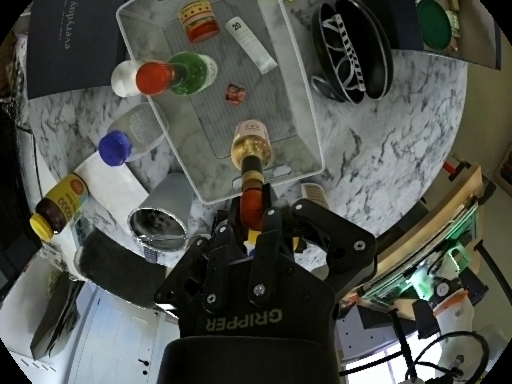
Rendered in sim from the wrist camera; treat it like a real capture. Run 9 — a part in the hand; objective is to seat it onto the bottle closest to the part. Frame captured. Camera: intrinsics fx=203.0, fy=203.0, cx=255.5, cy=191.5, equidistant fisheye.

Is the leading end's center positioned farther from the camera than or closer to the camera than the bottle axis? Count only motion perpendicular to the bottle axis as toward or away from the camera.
farther

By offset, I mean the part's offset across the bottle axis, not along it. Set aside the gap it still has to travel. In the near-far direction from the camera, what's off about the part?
It's too far from the camera.

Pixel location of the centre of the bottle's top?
x=253, y=196

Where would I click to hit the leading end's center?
x=254, y=200

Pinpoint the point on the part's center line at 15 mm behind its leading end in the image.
x=253, y=212

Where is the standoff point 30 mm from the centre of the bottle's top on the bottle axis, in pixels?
x=255, y=220

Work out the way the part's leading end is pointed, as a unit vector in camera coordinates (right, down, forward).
[0.01, -0.59, 0.81]

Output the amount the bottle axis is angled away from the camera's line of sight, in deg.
36

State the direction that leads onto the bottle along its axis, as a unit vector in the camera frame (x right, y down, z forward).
[-0.04, -0.56, 0.82]

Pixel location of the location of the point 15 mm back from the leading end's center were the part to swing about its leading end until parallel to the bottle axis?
x=254, y=212

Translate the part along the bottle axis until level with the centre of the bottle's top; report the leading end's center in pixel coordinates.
x=254, y=199
